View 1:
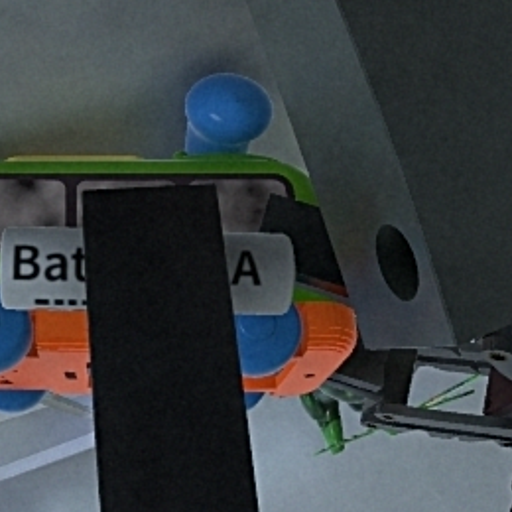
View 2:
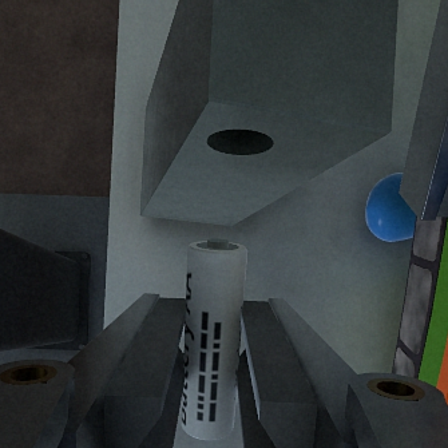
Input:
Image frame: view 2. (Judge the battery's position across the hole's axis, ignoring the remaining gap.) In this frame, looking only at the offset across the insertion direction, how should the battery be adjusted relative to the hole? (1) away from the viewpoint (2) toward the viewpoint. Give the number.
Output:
2
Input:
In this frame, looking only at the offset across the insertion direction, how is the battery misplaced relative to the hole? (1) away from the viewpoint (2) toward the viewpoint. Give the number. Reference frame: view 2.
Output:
1
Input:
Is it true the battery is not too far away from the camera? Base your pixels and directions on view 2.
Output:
No
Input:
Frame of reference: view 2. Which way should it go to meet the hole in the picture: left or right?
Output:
Right
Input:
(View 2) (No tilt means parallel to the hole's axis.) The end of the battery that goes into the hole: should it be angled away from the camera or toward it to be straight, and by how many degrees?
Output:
Away from the camera, 19.8°
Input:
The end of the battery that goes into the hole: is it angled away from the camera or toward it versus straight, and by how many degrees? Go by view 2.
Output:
Toward the camera, 19.8°
